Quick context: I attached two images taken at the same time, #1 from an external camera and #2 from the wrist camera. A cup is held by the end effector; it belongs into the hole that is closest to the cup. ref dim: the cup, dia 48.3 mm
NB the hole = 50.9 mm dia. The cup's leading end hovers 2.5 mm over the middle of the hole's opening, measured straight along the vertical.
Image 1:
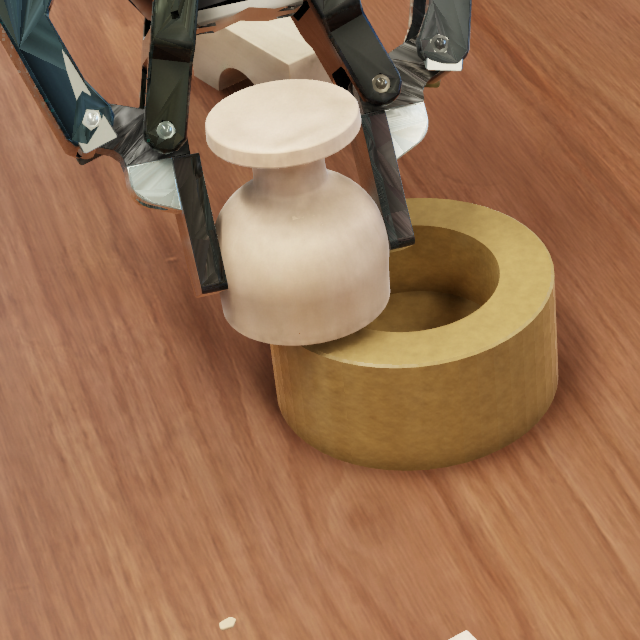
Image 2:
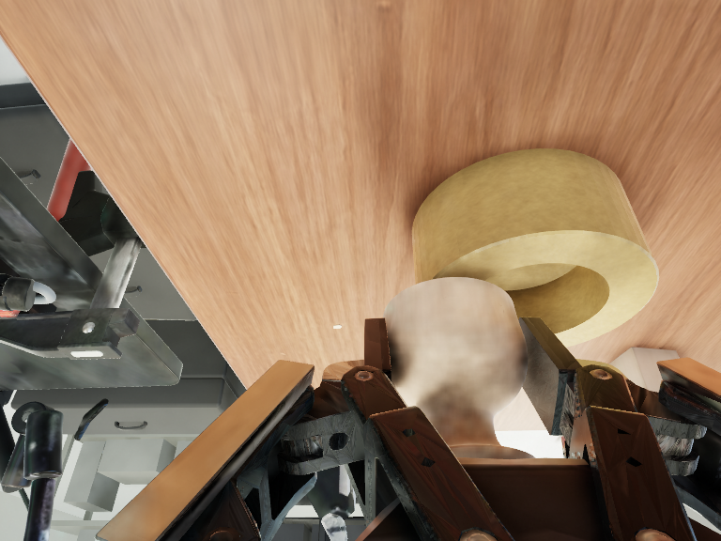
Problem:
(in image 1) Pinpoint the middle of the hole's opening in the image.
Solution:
[408, 277]

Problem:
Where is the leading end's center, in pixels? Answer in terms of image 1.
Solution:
[306, 299]

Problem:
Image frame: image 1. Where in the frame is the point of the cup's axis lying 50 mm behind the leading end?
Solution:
[285, 139]

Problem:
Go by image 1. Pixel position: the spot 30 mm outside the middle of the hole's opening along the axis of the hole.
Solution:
[400, 186]

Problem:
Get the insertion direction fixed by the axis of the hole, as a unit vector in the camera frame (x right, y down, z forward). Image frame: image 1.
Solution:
[0.09, 0.80, 0.59]

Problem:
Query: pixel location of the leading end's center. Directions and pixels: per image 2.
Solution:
[447, 316]

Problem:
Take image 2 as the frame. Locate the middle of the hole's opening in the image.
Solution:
[531, 305]

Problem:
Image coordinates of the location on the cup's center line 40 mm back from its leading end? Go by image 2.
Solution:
[460, 425]

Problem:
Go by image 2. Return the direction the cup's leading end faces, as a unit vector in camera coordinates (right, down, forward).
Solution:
[0.01, -0.78, 0.63]

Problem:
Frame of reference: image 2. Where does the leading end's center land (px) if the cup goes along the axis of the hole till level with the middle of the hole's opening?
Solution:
[446, 310]

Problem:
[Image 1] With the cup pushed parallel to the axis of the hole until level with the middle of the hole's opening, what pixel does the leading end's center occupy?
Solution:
[307, 306]

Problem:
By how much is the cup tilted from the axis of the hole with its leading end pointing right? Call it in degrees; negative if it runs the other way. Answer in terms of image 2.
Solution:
-0.8

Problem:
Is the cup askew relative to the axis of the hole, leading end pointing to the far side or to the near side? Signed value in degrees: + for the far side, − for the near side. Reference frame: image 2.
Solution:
+3.2

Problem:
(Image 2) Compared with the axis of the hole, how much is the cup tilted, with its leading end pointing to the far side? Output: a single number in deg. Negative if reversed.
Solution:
+3.2

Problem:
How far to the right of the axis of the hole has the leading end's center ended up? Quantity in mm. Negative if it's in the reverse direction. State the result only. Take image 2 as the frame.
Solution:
-29.4

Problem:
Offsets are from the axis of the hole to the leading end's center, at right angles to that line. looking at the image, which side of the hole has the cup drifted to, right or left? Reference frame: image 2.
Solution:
left
